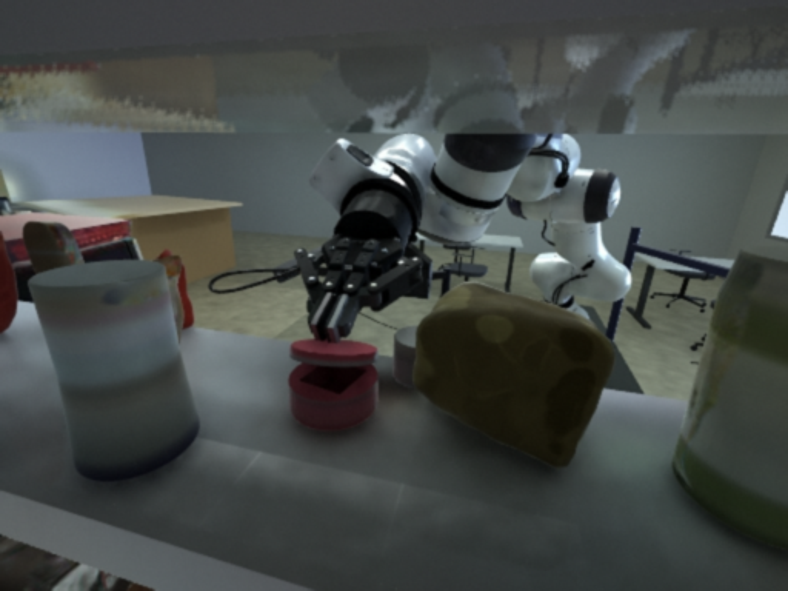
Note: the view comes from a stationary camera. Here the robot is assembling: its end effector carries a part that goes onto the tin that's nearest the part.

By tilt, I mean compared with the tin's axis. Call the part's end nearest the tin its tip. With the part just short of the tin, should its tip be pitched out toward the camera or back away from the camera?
Back away from the camera

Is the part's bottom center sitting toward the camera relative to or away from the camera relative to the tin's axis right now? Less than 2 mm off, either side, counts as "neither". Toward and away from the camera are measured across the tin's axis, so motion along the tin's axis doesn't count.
away

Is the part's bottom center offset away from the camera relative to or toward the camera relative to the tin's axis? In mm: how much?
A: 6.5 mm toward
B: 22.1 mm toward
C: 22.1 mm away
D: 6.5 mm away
D

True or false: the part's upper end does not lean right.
false

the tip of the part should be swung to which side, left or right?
right

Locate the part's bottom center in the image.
x=334, y=356

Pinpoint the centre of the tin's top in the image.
x=333, y=375

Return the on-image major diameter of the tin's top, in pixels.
90 px

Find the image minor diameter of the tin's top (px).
47 px

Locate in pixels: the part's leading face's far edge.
x=332, y=348

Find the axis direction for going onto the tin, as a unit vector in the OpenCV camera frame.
[-0.03, 0.95, 0.32]

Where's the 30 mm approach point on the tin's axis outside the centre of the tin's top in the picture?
x=333, y=338

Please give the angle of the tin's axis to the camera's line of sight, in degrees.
58.9°

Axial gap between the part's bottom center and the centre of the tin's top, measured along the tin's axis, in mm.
12.1 mm

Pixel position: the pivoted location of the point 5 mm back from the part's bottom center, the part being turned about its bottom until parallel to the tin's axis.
x=334, y=350

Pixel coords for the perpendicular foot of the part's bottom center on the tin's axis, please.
x=333, y=360

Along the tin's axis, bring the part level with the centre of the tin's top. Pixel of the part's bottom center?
x=334, y=370
